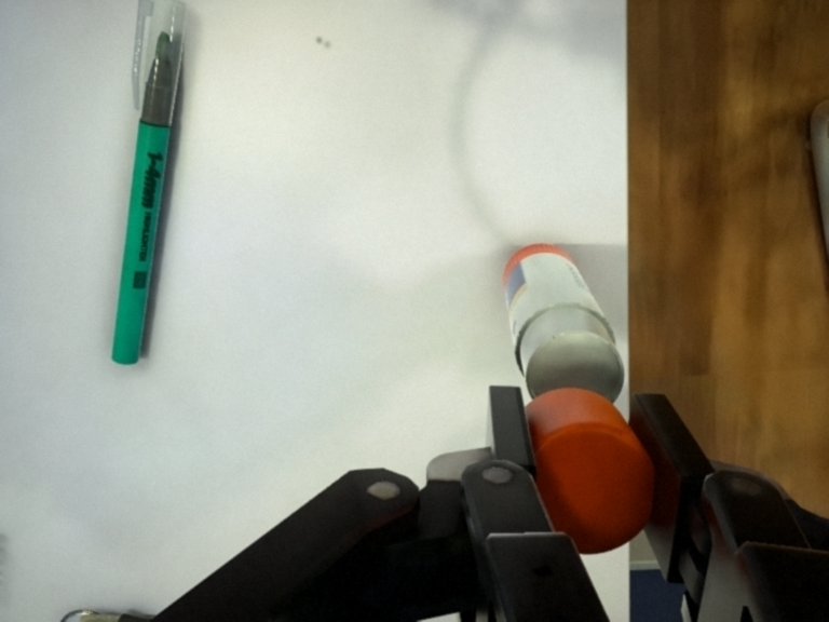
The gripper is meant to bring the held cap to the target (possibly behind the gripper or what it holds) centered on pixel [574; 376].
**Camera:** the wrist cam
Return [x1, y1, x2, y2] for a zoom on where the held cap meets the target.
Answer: [400, 260, 710, 570]
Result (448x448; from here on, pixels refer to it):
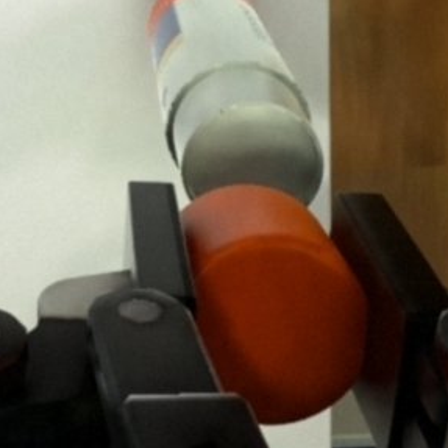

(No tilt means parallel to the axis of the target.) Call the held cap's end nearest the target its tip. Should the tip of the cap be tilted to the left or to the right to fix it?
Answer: The tip should be tilted to the right.

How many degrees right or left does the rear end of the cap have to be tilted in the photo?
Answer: 3° left.

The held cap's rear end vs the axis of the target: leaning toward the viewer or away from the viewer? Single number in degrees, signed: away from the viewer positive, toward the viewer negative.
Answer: -6

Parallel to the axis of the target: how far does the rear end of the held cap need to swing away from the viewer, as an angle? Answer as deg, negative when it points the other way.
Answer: +6

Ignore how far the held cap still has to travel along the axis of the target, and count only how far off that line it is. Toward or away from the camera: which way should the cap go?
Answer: Toward the camera

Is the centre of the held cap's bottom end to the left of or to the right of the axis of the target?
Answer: left

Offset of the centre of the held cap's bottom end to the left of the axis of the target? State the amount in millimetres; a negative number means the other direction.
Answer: +6.1

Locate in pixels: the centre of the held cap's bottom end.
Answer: (243, 269)

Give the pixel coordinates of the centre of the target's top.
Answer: (252, 168)

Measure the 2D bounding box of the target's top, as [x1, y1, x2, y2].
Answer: [180, 101, 324, 233]

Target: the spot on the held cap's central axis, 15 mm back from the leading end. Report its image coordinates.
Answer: (259, 305)

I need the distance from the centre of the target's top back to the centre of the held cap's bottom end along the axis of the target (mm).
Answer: 18.5

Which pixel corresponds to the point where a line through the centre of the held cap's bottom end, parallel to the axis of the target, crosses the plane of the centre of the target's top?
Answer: (230, 219)

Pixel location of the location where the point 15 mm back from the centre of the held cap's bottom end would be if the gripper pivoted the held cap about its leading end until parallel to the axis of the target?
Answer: (257, 317)

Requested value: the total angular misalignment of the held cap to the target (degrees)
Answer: 7
